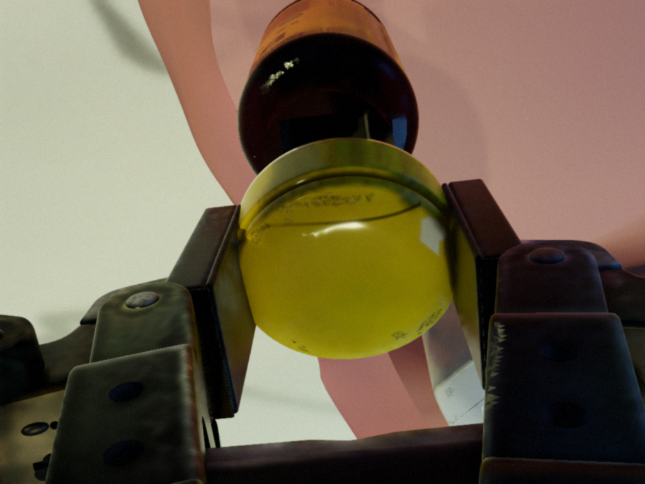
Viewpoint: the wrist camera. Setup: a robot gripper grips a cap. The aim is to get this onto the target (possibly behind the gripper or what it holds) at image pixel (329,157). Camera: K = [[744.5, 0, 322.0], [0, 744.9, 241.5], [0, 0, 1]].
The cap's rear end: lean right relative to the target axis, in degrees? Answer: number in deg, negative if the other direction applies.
1

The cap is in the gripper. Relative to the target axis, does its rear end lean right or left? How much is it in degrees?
Right, 1°

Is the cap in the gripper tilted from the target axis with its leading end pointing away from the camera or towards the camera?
Towards

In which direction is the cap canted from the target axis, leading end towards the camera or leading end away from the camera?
Towards
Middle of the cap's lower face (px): (343, 231)
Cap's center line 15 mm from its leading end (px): (348, 282)
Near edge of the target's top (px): (325, 90)
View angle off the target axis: 19°

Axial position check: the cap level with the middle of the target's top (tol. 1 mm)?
No
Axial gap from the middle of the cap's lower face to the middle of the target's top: 41.2 mm
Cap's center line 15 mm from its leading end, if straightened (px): (346, 269)
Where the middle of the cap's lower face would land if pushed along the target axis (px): (338, 158)
